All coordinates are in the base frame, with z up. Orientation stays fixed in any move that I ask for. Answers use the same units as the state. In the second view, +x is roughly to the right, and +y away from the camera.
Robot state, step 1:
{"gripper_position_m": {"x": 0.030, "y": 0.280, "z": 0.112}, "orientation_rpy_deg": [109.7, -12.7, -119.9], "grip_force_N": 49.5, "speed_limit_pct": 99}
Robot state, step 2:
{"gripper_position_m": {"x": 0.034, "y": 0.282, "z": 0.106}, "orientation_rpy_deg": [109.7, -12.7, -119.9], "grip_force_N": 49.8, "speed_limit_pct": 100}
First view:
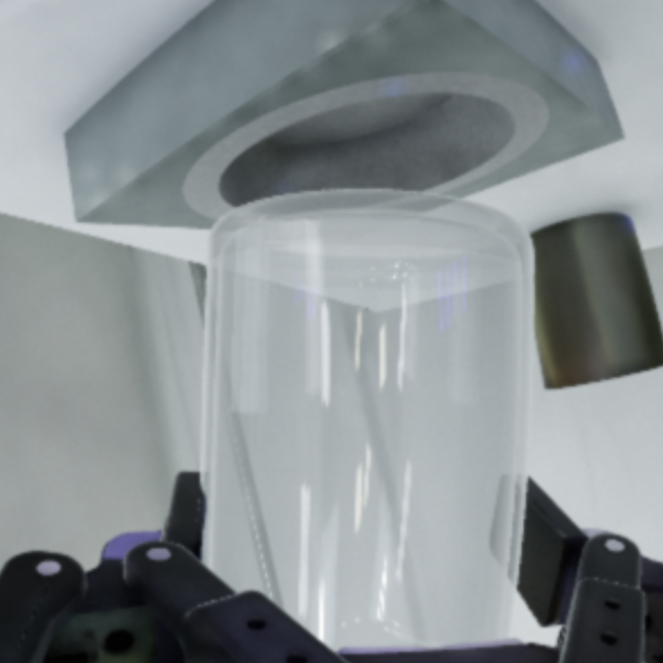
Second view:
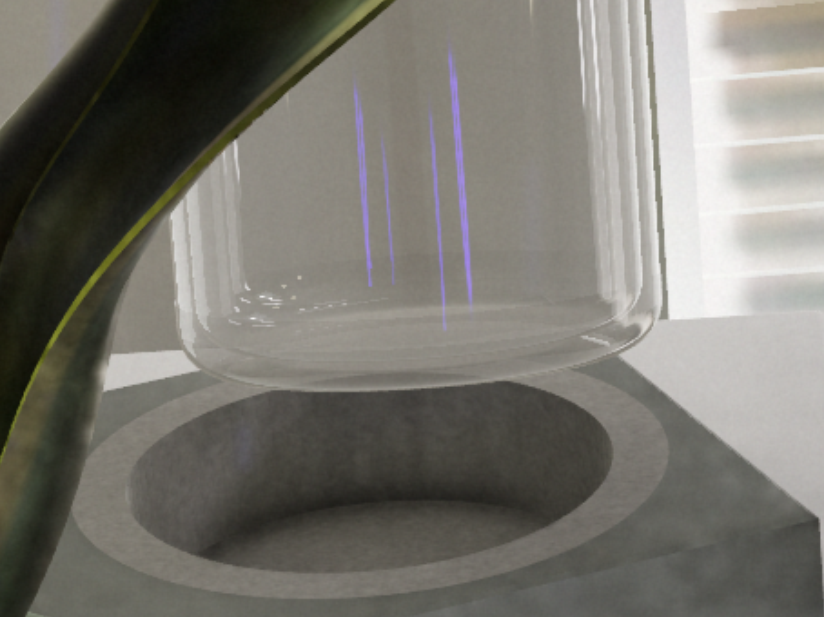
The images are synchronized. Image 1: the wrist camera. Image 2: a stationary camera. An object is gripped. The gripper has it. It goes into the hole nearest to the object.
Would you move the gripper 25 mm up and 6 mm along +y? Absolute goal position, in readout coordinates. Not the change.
{"x": 0.034, "y": 0.288, "z": 0.131}

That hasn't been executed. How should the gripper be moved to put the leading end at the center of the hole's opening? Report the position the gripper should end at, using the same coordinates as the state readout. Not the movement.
{"x": 0.024, "y": 0.281, "z": 0.089}

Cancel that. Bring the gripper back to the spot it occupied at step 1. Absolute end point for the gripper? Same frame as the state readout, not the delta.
{"x": 0.030, "y": 0.280, "z": 0.112}
